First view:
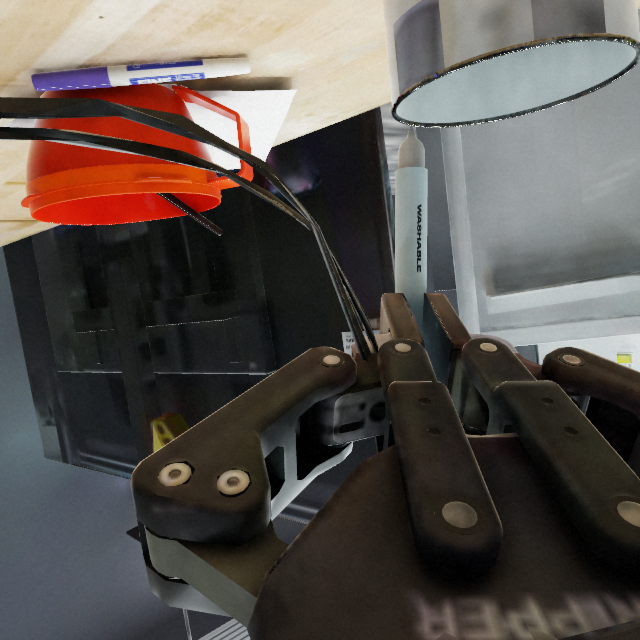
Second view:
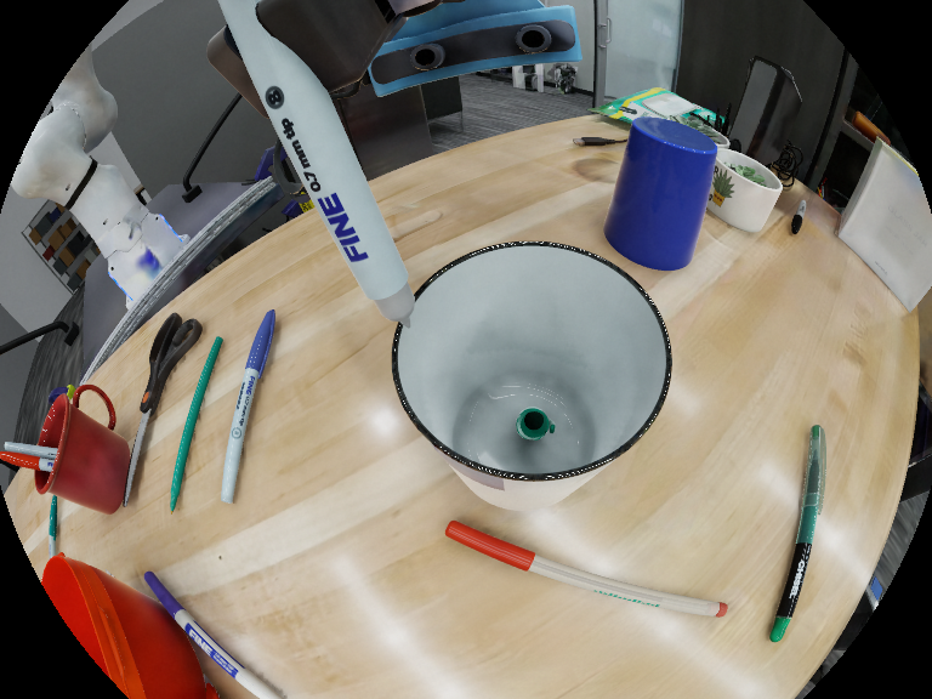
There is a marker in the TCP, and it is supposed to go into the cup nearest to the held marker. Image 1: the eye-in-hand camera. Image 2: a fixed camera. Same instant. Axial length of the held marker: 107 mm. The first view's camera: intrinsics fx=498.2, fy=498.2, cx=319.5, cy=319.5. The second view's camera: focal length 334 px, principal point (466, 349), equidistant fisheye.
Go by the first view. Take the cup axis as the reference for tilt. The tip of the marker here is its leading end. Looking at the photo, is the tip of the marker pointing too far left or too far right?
It's pointing too far right.
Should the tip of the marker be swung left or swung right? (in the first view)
It should be swung left.
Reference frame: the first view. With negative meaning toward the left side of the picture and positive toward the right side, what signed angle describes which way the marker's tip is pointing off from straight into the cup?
+6°
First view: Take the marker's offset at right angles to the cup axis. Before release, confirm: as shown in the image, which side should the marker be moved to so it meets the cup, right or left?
Right
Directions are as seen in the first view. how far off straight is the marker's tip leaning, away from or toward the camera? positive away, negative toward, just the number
+6°
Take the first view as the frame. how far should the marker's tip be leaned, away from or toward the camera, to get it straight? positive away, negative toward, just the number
-6°
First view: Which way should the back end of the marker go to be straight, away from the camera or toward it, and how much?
Away from the camera, 6 degrees.
